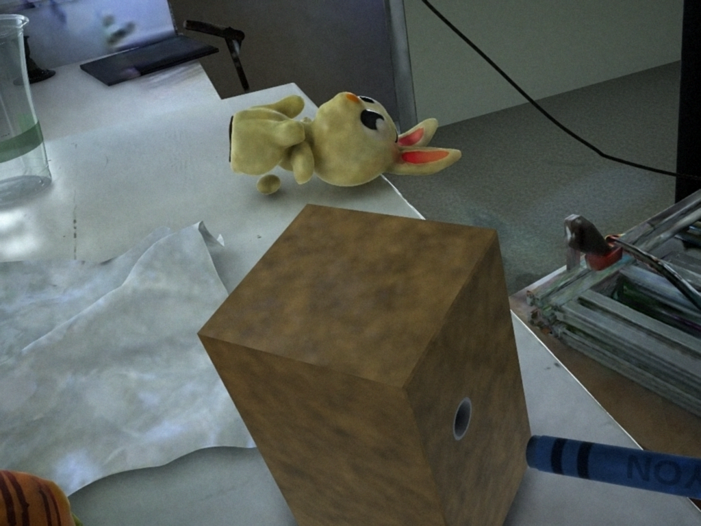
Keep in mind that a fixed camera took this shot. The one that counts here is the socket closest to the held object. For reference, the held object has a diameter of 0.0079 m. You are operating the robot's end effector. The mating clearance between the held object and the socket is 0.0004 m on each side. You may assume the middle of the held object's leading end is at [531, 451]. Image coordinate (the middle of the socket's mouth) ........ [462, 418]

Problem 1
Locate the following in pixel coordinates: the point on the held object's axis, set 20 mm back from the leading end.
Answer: [620, 465]
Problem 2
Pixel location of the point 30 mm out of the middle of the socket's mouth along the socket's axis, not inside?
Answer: [587, 453]
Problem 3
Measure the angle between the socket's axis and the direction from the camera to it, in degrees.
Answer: 69
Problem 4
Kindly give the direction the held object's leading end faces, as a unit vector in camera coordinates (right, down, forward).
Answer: [-0.79, -0.01, 0.61]
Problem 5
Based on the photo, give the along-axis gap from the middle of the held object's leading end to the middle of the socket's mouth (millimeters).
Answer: 18.5
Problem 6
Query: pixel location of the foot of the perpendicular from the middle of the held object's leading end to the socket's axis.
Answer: [536, 439]
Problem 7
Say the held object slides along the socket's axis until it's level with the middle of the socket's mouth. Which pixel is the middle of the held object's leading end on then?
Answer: [456, 430]
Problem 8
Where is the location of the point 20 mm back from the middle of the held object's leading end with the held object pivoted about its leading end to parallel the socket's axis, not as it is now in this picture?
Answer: [622, 477]
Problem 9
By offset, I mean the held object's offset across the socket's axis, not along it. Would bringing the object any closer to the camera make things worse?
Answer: Yes
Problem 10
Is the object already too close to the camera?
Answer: Yes
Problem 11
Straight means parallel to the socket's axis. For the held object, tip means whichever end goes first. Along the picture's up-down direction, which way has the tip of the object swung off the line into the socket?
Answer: Downward
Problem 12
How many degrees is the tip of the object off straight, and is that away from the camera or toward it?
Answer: 8°, away from the camera
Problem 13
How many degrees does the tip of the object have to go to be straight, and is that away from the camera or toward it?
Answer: 8°, toward the camera
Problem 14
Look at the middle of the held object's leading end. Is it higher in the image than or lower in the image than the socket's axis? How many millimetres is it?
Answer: 2.9 mm lower
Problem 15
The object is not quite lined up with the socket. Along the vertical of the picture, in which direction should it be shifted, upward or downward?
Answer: Upward
